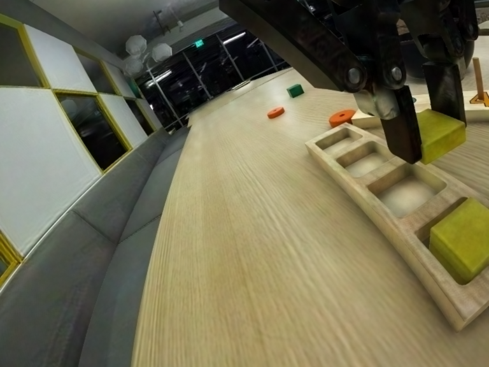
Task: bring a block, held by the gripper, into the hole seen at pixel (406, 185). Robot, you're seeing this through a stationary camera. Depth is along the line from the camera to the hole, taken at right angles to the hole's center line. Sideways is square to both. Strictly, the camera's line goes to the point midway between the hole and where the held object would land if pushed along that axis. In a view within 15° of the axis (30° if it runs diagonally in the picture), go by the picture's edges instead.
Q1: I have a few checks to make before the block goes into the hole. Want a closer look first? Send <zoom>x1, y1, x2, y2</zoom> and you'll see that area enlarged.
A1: <zoom>289, 20, 489, 220</zoom>
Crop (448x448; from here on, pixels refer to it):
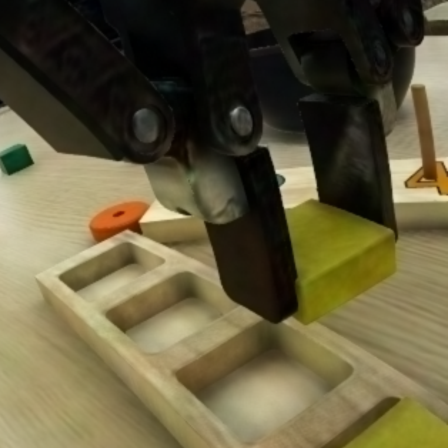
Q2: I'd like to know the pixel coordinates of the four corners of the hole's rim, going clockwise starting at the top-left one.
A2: (170, 373), (270, 313), (359, 369), (247, 447)
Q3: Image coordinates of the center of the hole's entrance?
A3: (262, 371)
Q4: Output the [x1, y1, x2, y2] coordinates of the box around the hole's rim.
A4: [170, 313, 359, 447]
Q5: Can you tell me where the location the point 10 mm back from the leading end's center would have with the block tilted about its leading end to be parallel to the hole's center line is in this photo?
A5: (308, 236)
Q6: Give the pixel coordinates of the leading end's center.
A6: (313, 274)
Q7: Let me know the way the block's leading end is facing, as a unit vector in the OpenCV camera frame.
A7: [0.48, 0.78, 0.40]
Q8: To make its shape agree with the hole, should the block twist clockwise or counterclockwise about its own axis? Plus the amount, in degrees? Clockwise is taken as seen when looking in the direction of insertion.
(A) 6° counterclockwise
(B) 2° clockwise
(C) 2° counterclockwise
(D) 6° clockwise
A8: A
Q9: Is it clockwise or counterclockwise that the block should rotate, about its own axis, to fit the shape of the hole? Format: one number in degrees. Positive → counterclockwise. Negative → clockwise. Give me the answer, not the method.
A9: 6
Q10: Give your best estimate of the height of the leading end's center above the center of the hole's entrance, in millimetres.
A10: 25.3 mm
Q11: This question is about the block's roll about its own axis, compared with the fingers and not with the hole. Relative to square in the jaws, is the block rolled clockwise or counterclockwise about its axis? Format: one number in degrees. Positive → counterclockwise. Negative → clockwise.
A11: -7
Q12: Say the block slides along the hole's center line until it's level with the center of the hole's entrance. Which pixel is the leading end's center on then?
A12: (320, 360)
